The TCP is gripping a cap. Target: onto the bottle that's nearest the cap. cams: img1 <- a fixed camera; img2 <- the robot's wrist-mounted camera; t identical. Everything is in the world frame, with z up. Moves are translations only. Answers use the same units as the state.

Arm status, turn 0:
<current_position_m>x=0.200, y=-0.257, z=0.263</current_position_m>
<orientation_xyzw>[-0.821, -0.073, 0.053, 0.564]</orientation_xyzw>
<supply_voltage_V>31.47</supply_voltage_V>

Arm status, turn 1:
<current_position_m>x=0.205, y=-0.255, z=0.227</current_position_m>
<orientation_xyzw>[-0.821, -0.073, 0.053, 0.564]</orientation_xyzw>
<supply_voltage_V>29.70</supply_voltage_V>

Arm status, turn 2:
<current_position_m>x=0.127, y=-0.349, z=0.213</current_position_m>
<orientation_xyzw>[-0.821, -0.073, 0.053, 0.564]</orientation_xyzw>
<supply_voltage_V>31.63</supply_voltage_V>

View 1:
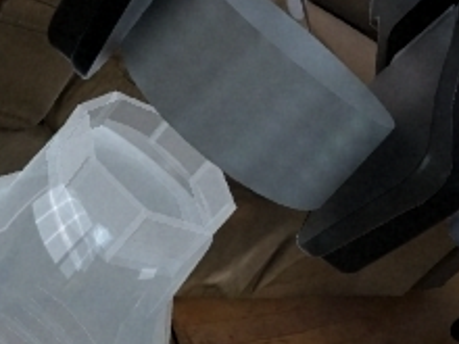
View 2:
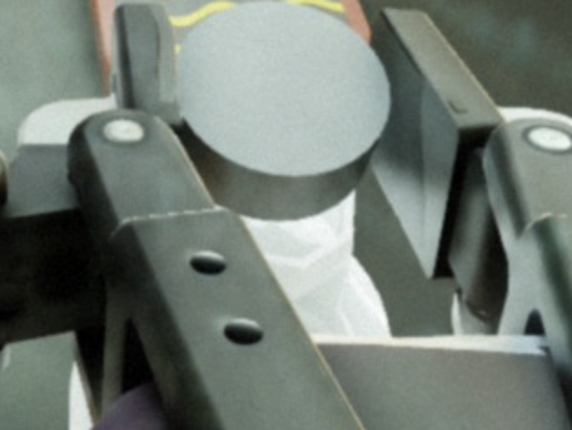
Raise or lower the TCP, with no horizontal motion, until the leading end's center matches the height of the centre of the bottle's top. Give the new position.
x=0.127, y=-0.349, z=0.201
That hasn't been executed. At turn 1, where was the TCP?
x=0.205, y=-0.255, z=0.227
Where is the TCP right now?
x=0.127, y=-0.349, z=0.213
